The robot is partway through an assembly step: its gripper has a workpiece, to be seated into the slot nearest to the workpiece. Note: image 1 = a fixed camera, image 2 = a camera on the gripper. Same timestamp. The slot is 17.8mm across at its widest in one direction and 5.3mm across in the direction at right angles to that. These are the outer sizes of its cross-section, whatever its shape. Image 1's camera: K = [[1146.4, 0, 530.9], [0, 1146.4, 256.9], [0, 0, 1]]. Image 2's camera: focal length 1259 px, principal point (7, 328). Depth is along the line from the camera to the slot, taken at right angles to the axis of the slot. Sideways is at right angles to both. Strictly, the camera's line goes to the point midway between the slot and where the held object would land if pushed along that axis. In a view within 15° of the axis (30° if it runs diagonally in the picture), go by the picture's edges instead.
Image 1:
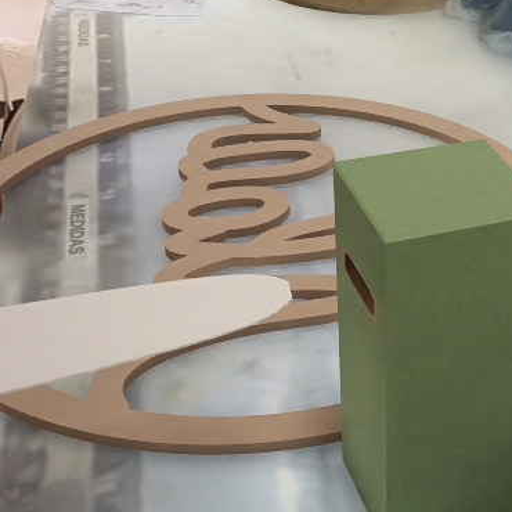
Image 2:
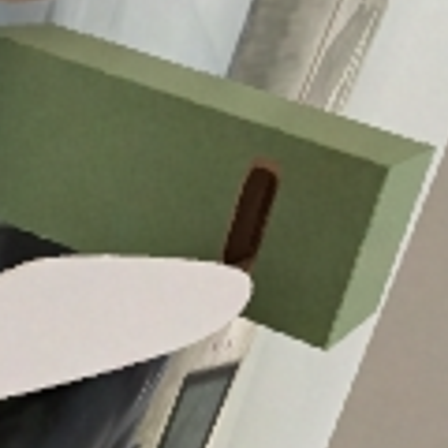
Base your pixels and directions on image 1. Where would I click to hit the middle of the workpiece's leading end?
(290, 290)

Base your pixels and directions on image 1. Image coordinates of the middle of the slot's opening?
(359, 283)

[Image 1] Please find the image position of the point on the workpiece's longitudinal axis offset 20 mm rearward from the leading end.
(174, 314)

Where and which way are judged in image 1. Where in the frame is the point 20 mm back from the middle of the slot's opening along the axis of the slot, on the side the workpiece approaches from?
(254, 304)

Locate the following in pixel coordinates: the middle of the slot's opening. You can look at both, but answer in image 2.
(248, 221)

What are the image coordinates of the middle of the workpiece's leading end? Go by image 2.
(242, 302)

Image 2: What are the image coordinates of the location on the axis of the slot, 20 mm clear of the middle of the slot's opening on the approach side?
(202, 241)

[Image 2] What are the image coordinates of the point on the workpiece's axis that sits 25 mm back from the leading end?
(168, 312)

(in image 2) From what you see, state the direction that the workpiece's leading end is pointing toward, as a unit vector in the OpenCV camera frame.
[0.55, -0.07, 0.83]

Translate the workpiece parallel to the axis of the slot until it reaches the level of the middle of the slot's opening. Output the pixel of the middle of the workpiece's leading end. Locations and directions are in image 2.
(275, 283)

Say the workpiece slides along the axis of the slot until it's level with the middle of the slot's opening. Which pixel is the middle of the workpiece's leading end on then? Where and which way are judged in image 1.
(372, 274)

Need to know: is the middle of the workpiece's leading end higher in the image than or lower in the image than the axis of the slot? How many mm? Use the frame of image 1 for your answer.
1 mm higher

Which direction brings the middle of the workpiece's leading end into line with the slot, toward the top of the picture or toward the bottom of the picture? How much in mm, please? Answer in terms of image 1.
1 mm down

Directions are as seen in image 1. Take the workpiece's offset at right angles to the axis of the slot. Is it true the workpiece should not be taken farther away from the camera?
No

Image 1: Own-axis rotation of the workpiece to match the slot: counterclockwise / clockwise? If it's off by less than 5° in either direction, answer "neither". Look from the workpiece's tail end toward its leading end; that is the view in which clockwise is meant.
Counterclockwise

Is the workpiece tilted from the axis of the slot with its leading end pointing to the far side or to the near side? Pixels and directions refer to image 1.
Near side

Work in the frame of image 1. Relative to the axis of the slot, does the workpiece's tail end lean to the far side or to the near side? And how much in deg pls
9° to the far side
